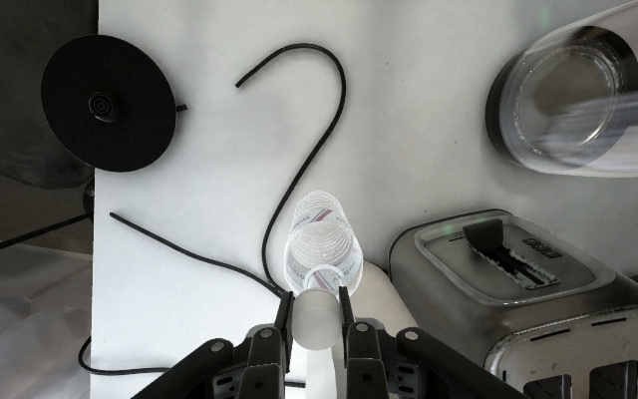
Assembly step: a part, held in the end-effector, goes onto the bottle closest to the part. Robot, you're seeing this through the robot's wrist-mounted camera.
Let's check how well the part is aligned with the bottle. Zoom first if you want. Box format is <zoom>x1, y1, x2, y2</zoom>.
<zoom>260, 240, 360, 340</zoom>
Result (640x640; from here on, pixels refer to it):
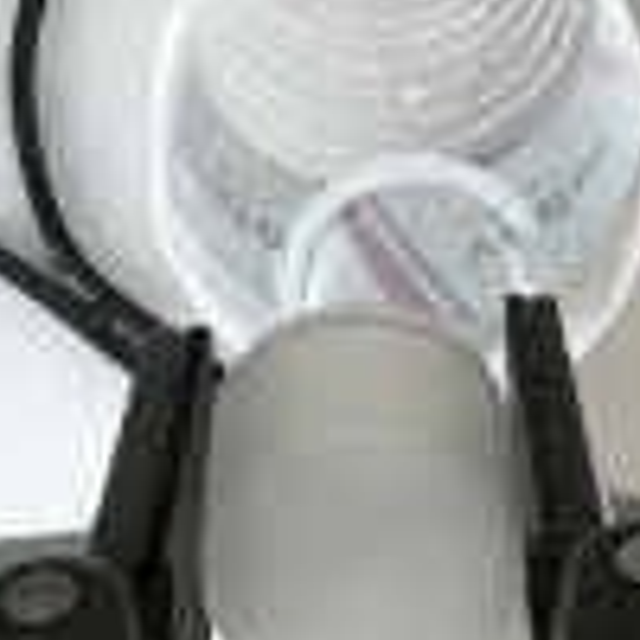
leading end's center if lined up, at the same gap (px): (424, 408)
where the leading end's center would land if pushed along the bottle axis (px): (358, 410)
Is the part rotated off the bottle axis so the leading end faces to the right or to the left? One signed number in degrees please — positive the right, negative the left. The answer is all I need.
0
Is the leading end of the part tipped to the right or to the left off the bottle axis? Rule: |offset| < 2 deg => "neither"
neither
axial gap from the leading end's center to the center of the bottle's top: 0.0037 m
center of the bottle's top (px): (422, 384)
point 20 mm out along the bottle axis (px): (434, 532)
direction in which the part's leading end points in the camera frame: [-0.02, -0.23, 0.97]
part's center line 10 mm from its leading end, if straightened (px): (361, 509)
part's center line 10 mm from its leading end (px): (361, 510)
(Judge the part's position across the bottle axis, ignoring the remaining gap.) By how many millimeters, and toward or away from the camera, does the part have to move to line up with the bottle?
2.4 mm toward the camera.
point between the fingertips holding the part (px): (359, 416)
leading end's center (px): (359, 435)
